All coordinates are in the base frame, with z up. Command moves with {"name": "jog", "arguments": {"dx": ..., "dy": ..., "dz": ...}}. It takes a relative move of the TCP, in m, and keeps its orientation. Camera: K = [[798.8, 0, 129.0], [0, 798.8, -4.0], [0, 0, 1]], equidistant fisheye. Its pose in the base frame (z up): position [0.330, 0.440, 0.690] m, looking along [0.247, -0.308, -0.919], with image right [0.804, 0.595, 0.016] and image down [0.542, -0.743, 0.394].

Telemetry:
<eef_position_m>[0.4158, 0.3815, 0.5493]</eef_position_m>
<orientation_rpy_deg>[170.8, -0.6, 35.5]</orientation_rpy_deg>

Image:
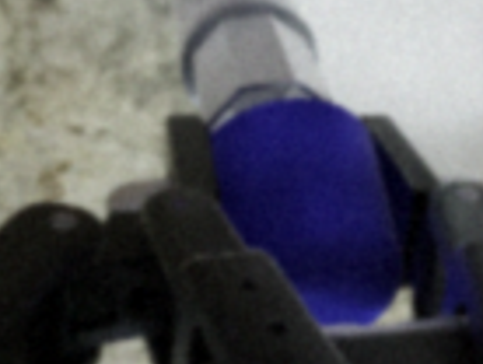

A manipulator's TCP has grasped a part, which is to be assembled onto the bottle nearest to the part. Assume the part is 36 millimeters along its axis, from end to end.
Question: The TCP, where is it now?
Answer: [0.4158, 0.3815, 0.5493]
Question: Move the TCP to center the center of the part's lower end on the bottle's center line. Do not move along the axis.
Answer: {"name": "jog", "arguments": {"dx": 0.0010, "dy": -0.0022, "dz": 0.0000}}
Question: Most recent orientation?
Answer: [170.8, -0.6, 35.5]
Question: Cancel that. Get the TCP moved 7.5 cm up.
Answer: {"name": "jog", "arguments": {"dx": 0.0000, "dy": 0.0000, "dz": 0.0750}}
